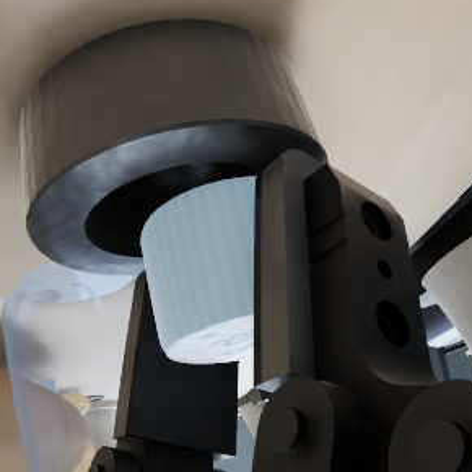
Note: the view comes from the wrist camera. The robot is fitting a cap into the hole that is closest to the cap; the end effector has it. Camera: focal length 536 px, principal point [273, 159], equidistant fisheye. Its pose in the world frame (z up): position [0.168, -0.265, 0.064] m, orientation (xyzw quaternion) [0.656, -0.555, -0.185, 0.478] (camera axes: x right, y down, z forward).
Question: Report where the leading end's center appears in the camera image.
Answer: [231, 224]
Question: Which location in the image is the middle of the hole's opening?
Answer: [182, 216]
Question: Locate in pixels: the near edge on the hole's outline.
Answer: [165, 168]
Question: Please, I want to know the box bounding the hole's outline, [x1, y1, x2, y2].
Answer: [84, 161, 277, 257]
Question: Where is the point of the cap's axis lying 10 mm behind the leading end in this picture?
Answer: [242, 273]
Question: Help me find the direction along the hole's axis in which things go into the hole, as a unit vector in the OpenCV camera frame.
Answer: [-0.29, -0.83, 0.47]
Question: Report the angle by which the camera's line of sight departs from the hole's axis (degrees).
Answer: 65
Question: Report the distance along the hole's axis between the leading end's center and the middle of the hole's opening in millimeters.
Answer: 3.0 mm
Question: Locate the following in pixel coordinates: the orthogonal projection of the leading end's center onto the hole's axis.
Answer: [186, 231]
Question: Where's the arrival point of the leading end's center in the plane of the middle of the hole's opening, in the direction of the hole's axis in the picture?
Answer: [226, 209]
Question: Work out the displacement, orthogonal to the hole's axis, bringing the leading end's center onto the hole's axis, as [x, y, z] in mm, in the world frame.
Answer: [-0.7, 8.5, 0.0]
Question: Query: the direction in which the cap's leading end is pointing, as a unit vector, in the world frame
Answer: [-0.02, -0.07, -1.00]
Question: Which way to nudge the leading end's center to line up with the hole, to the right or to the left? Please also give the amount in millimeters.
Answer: 8.3 mm left
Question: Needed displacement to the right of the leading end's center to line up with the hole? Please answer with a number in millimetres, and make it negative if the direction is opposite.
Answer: -8.3
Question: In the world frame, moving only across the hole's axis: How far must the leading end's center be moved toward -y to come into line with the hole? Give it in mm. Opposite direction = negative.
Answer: -8.5
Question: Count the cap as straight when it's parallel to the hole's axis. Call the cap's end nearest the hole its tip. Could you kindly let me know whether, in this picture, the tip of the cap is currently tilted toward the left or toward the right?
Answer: The tip is tilted toward the right.
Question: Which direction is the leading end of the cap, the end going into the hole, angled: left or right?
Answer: right
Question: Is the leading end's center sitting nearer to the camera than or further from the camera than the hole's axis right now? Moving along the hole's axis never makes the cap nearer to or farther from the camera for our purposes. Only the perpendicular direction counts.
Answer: further
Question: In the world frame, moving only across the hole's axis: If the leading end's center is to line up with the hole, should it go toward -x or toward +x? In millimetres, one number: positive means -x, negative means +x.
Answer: 0.7
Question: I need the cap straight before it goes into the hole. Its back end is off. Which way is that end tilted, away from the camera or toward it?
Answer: Toward the camera.
